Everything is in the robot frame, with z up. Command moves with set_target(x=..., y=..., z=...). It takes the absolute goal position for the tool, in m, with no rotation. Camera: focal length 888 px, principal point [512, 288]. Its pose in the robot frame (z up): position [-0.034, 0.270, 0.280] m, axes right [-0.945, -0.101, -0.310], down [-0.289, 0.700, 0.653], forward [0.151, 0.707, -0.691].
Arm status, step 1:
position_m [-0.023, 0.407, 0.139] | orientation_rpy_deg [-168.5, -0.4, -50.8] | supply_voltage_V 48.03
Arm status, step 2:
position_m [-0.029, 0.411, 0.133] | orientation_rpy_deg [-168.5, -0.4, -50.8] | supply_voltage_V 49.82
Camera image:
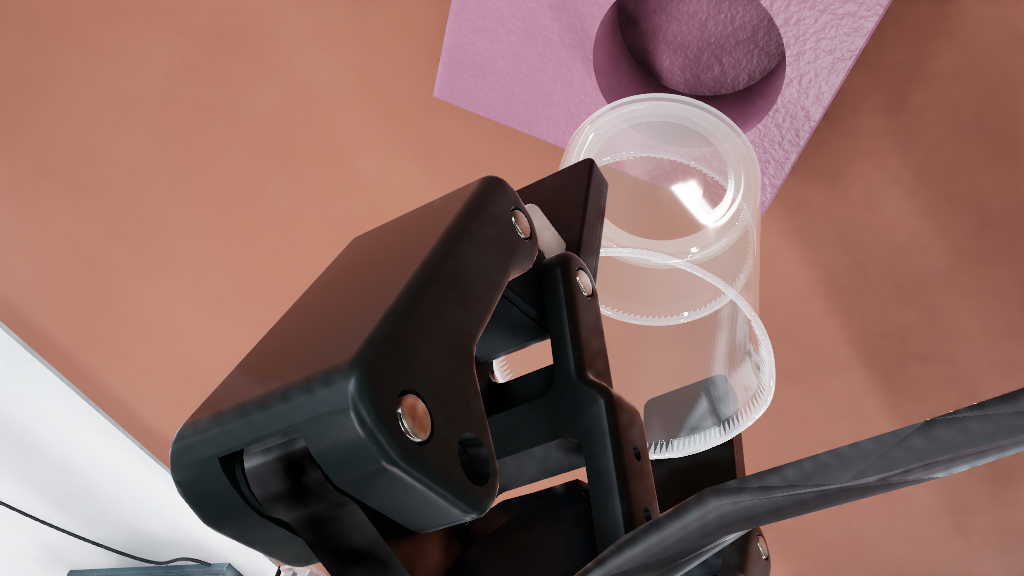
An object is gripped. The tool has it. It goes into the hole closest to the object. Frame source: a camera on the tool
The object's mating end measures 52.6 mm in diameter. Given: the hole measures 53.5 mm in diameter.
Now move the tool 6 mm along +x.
set_target(x=-0.023, y=0.411, z=0.133)
